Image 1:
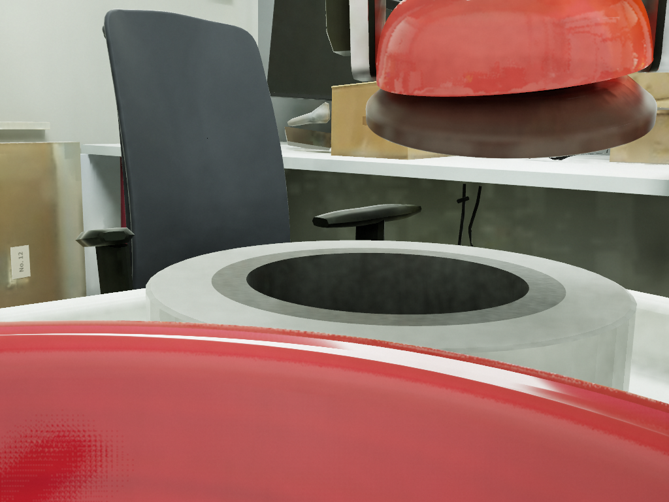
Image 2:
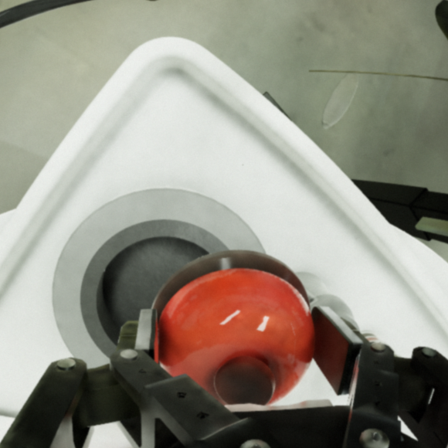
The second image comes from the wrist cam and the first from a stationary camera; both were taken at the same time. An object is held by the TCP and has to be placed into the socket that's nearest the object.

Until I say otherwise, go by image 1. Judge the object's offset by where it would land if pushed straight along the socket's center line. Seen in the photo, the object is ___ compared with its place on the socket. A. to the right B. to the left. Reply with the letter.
A
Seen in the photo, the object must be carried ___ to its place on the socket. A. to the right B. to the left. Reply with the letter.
B
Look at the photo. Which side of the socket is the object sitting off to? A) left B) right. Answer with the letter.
B
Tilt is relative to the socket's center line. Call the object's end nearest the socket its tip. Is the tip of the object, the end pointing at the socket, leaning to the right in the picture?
Yes
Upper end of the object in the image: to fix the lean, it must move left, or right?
right
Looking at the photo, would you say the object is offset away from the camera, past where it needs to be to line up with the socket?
Yes
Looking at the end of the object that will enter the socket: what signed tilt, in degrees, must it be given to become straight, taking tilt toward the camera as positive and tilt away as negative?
15.1°
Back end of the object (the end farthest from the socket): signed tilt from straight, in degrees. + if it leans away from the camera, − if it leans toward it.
-15.1°
